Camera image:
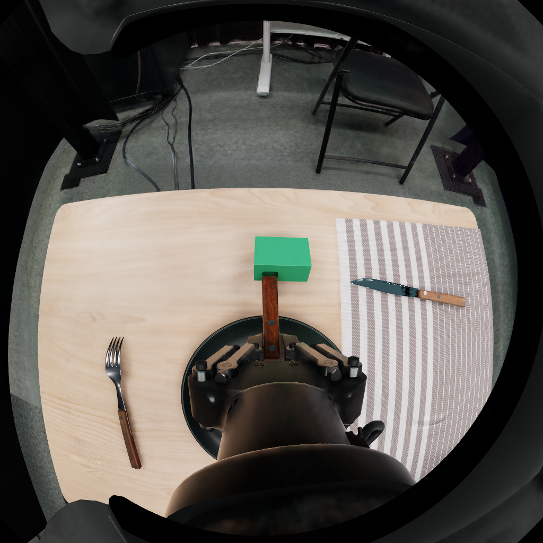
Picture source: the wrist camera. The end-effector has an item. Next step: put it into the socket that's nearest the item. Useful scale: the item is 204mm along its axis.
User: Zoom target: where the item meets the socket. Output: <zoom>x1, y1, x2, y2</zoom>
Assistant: <zoom>210, 250, 310, 350</zoom>
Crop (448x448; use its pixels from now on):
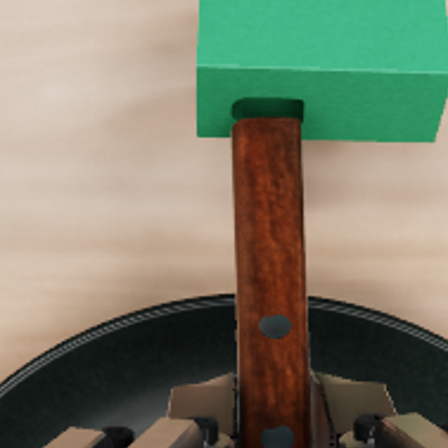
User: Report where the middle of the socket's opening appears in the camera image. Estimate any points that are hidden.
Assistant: [267, 112]
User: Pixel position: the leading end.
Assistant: [265, 129]
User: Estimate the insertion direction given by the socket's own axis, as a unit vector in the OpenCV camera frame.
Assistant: [0.00, -0.80, 0.60]
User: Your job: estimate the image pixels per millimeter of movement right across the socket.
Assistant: 4.1
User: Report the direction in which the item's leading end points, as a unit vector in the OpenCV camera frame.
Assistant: [-0.03, -0.70, 0.72]
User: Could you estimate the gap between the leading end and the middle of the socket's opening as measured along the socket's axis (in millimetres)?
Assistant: 3 mm
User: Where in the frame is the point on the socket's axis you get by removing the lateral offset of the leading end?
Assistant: [267, 121]
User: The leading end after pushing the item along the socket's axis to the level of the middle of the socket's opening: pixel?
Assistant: [265, 120]
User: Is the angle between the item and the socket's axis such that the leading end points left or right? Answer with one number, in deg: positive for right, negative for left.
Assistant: -1
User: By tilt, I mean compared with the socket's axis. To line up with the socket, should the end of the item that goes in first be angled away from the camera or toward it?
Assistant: toward
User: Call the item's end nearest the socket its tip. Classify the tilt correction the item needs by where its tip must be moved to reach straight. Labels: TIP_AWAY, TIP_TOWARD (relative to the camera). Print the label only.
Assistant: TIP_TOWARD
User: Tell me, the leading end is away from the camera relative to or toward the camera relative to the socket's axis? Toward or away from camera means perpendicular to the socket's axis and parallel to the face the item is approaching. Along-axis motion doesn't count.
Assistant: Away
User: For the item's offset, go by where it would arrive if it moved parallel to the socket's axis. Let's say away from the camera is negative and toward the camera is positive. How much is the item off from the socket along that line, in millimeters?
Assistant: -3 mm
